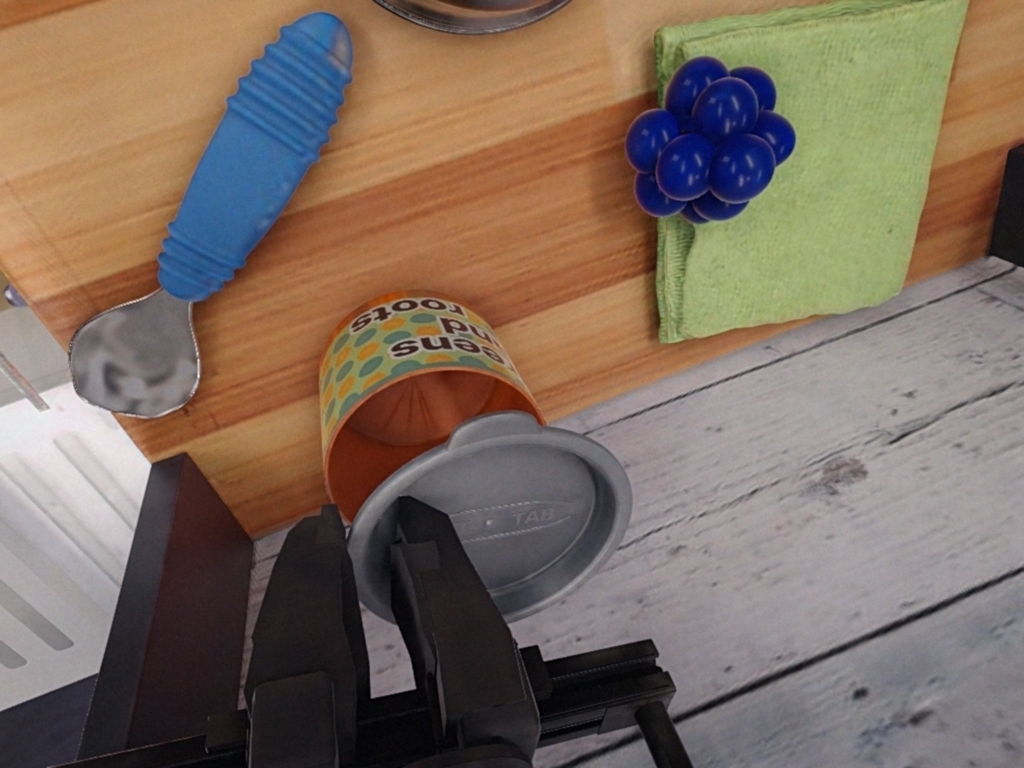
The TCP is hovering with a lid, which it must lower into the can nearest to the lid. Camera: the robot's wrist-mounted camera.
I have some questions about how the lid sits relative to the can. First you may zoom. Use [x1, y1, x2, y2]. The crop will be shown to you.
[210, 310, 650, 750]
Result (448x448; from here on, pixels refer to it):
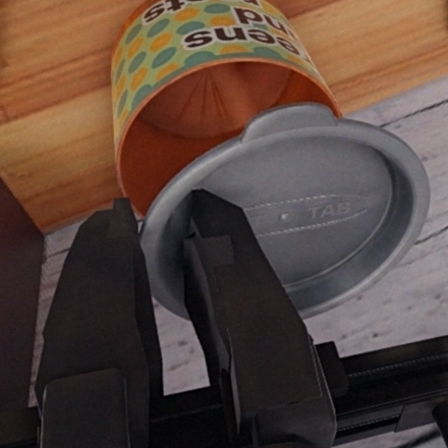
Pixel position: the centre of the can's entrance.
(235, 158)
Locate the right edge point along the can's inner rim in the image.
(341, 124)
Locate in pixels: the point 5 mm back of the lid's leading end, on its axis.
(289, 232)
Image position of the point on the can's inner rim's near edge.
(205, 67)
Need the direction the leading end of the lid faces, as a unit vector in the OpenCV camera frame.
[-0.27, -0.58, 0.77]
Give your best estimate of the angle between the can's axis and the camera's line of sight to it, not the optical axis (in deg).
40°
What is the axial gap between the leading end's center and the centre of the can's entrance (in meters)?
0.0330 m
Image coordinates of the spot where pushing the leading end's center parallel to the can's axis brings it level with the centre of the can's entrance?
(255, 131)
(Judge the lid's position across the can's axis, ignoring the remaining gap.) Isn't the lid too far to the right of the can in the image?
Yes
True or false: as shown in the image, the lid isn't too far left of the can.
True
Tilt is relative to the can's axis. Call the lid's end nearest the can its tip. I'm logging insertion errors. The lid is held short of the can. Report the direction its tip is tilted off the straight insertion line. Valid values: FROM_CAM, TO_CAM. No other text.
TO_CAM
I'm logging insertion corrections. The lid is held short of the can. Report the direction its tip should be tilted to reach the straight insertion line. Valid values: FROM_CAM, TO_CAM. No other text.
FROM_CAM
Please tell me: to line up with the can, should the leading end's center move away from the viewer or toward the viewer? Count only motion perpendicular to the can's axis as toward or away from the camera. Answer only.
Away
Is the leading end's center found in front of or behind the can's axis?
In front
